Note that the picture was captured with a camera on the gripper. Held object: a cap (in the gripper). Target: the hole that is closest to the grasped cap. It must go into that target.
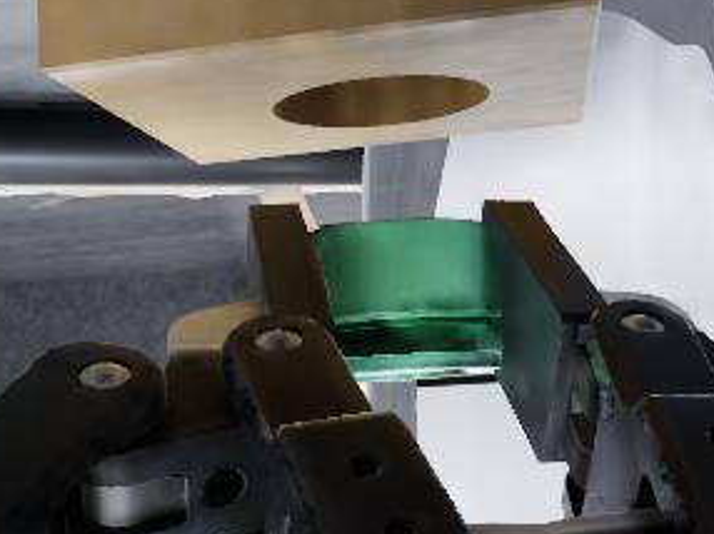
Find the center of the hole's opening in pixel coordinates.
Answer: (381, 103)
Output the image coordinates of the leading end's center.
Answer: (391, 236)
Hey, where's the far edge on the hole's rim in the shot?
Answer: (383, 125)
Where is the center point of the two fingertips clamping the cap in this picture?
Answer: (387, 265)
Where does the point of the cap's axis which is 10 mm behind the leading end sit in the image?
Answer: (396, 306)
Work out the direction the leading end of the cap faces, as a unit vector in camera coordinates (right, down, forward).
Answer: [-0.03, -0.97, 0.25]
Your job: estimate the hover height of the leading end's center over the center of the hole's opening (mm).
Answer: 20.8
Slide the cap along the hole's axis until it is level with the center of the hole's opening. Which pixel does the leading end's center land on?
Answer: (380, 95)
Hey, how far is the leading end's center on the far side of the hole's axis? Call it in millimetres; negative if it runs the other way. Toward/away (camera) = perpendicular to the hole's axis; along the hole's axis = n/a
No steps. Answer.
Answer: -5.1
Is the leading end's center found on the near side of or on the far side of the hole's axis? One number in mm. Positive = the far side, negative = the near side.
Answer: -5.1
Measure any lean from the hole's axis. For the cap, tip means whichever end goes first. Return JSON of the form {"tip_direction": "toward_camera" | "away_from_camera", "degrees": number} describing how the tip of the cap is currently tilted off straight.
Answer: {"tip_direction": "away_from_camera", "degrees": 3}
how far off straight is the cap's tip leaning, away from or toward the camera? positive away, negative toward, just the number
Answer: +3°
